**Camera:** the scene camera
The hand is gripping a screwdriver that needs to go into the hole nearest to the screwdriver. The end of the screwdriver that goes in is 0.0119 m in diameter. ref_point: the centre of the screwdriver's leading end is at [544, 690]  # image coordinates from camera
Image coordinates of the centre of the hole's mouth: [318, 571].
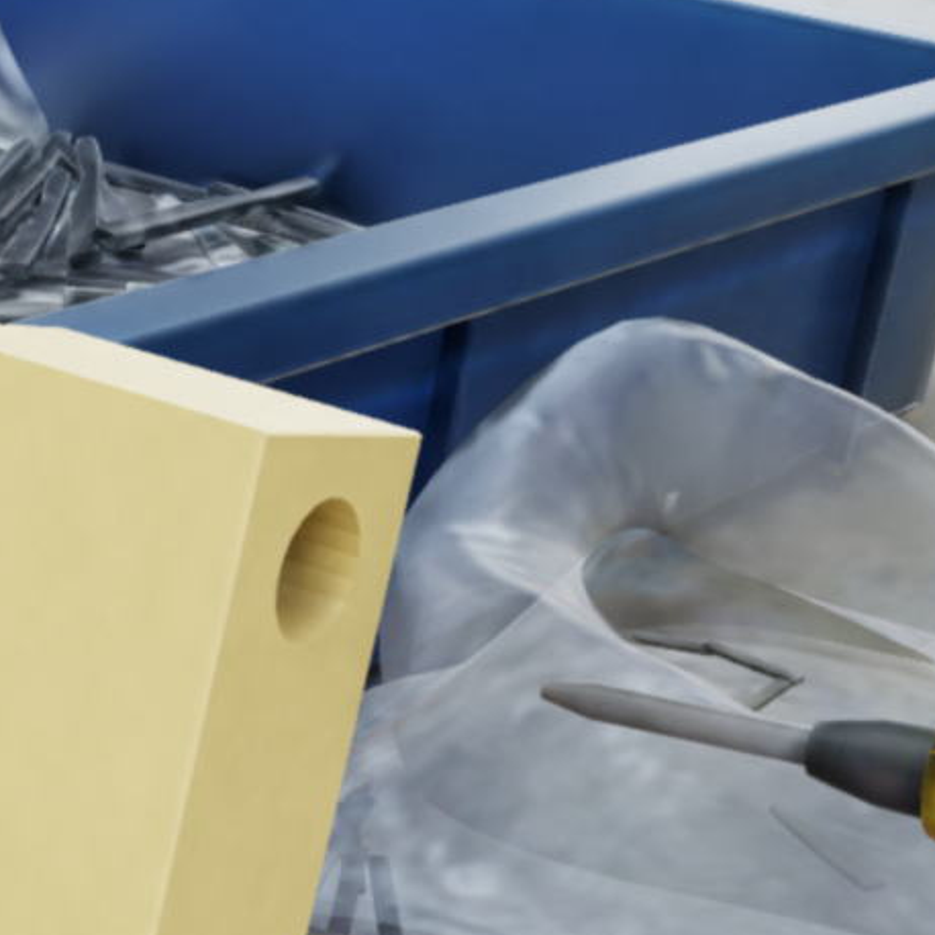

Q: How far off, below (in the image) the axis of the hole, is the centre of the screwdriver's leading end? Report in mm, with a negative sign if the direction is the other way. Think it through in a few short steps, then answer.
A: Leading end at [544, 690], hole at [318, 571]
Gap along the axis ≈ 26.4 mm
Pushed straight in, it lands at [302, 610]
Its miss has a component of 41.9 px down in the image
Scale that way ≈ 10.55 px/mm
Offset = 41.9 / 10.55 = 4.0 mm
Answer: 4.0
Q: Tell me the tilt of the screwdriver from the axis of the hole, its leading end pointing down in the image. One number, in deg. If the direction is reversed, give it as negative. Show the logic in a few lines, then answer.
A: Leading end at [544, 690]
30 mm back along its center line: [856, 756]
If it were straight, that would be at [847, 790]
The difference has a component of 35.2 px up in the image
At about 11.6 px/mm, that's 35.2 / 11.6 = 3.0 mm
Its tail end leans asin(3.0 / 30) = 6° that way, so its leading end points down in the image
Answer: 6
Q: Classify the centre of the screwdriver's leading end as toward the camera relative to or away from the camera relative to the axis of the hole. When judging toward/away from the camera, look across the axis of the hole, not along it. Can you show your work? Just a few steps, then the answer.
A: Leading end at [544, 690], hole at [318, 571]
Gap along the axis ≈ 26.4 mm
Pushed straight in, it lands at [302, 610]
Its miss has a component of 3.7 px toward the camera
Scale that way ≈ 5.03 px/mm
Offset = 3.7 / 5.03 = 0.7 mm
Answer: toward
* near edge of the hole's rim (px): [282, 559]
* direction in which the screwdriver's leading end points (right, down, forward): [-0.85, -0.18, 0.50]
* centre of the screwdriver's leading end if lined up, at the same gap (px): [561, 650]
